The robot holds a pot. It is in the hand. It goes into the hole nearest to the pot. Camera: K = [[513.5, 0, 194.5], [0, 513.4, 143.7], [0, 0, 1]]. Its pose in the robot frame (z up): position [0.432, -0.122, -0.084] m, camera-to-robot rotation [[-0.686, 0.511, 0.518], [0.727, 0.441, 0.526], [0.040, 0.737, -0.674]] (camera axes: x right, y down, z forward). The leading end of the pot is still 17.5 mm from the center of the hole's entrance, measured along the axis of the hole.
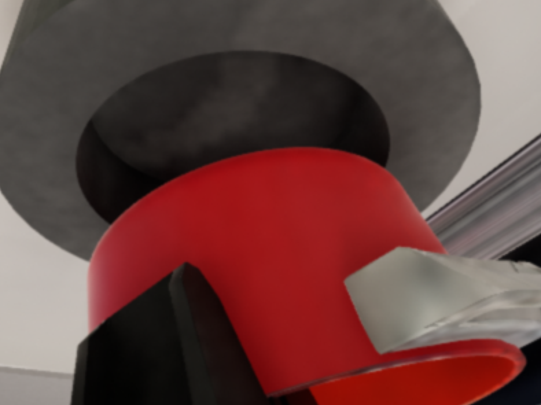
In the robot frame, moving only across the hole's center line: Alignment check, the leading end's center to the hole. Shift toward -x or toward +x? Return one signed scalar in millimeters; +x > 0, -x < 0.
-2.0
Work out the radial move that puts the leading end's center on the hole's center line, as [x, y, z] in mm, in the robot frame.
[-2.0, -4.2, 0.0]
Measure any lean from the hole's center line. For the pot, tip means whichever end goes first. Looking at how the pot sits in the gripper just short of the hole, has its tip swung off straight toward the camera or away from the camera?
Its tip has swung 4° toward the camera.
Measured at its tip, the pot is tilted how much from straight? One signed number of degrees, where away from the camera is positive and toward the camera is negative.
-4°
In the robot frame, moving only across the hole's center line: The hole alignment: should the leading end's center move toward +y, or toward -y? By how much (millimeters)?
4.2 mm -y
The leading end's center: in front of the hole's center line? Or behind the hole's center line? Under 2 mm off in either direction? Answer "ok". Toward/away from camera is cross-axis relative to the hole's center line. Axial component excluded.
Behind
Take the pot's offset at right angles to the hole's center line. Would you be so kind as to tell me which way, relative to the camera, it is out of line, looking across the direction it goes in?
Away from the camera
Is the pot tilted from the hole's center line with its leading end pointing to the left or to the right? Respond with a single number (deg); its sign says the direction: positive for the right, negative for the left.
-10
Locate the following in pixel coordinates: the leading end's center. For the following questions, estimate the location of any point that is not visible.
(243, 237)
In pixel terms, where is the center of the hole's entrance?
(231, 175)
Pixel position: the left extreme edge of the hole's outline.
(81, 191)
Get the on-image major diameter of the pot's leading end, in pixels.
295
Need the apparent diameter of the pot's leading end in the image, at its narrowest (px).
141
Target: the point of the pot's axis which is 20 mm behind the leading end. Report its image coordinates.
(266, 311)
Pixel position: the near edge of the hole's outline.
(216, 52)
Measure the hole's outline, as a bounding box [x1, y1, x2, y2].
[75, 50, 389, 253]
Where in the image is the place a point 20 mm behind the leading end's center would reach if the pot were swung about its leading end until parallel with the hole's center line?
(252, 311)
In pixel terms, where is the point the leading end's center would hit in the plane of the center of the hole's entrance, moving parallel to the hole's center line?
(237, 184)
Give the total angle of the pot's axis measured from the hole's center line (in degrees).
10
